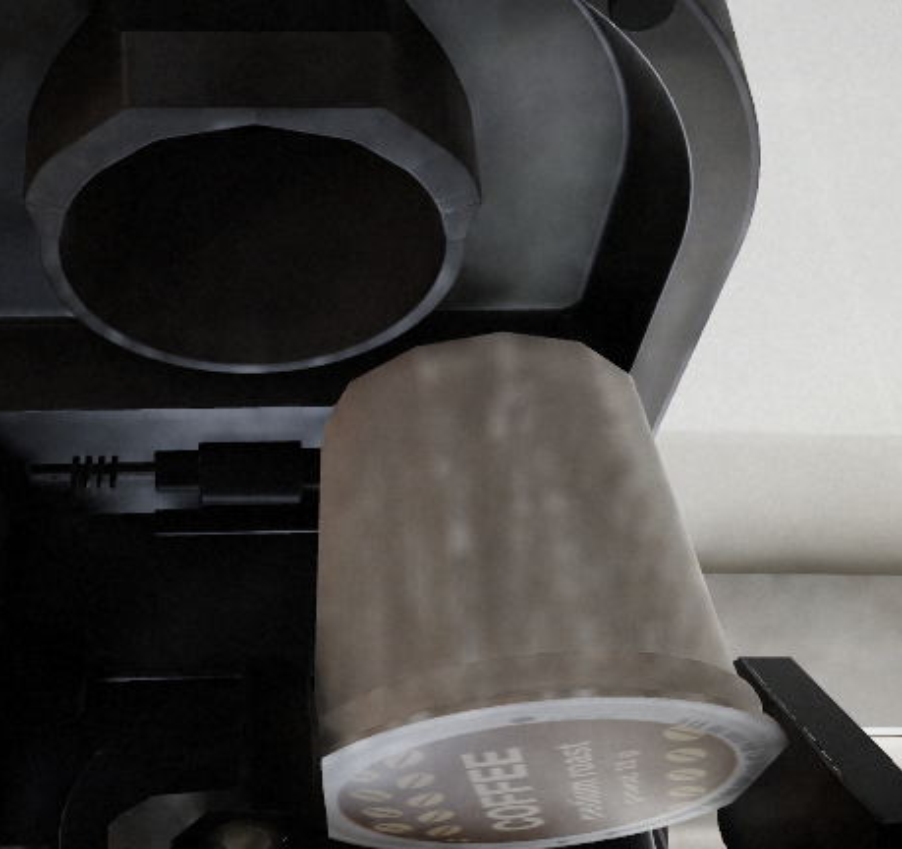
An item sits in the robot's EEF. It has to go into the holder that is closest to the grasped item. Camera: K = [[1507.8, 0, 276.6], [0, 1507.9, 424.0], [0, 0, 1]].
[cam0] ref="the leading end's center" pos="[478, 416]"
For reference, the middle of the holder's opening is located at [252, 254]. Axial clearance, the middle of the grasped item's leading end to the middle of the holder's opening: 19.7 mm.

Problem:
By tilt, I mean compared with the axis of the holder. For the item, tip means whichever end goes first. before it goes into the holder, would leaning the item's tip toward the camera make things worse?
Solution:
yes
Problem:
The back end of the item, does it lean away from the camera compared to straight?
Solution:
Yes
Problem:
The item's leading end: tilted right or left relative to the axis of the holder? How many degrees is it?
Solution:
left, 1.3°
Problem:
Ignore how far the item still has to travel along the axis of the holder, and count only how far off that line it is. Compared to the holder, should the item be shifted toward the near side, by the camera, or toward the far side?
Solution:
Toward the near side, 9.3 mm.
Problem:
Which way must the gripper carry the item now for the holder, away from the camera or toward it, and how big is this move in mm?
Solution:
Toward the camera, 9.3 mm.
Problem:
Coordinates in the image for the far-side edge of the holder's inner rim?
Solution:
[272, 361]
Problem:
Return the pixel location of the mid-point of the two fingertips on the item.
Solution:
[506, 734]
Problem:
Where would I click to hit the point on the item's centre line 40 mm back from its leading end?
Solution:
[530, 746]
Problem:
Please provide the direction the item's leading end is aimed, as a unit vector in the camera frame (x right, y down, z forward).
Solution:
[-0.07, -0.86, 0.50]
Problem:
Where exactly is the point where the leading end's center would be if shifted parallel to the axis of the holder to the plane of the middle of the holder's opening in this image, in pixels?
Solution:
[461, 282]
